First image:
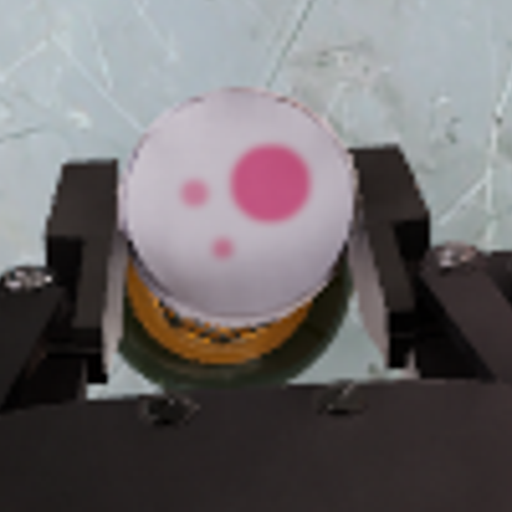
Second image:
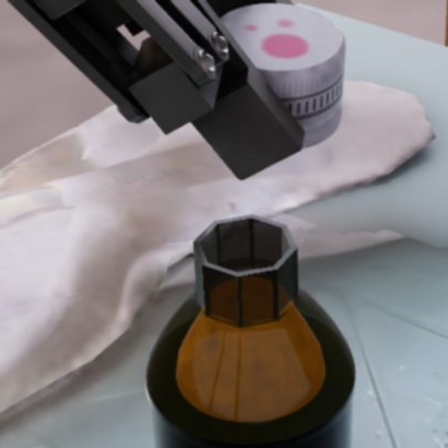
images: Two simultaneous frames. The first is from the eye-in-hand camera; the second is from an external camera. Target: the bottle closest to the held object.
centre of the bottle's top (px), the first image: [221, 273]
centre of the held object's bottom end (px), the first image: [234, 219]
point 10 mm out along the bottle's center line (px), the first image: [221, 273]
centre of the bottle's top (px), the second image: [244, 244]
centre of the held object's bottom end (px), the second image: [272, 112]
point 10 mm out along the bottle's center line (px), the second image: [242, 208]
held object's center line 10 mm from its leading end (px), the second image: [274, 71]
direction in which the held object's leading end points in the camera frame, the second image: [-0.04, 0.78, 0.63]
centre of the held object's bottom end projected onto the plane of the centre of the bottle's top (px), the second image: [276, 251]
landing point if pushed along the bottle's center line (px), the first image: [232, 227]

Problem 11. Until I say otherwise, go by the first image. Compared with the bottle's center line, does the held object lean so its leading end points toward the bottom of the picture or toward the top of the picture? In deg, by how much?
down, 4.1°

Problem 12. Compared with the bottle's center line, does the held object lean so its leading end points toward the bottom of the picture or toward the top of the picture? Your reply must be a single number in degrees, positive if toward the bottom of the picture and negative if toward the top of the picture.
4.1

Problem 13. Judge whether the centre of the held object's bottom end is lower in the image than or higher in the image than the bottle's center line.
higher

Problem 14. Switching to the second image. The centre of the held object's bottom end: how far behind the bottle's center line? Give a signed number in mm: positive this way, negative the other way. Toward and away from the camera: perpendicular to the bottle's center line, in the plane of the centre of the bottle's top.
-2.9
